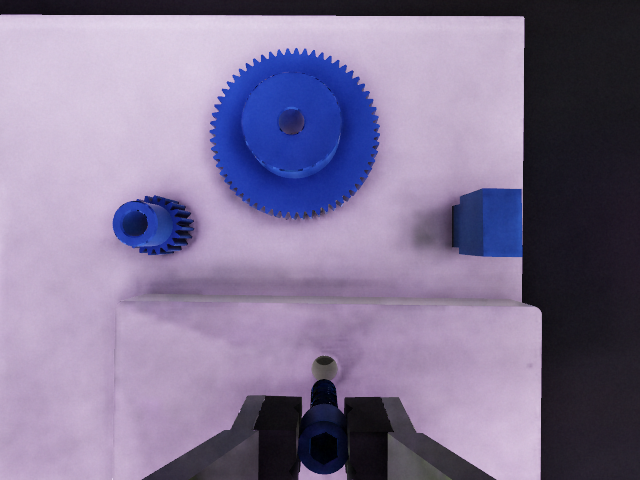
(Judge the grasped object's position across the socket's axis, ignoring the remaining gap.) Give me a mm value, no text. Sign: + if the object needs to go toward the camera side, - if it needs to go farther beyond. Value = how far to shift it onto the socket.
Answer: 4.4
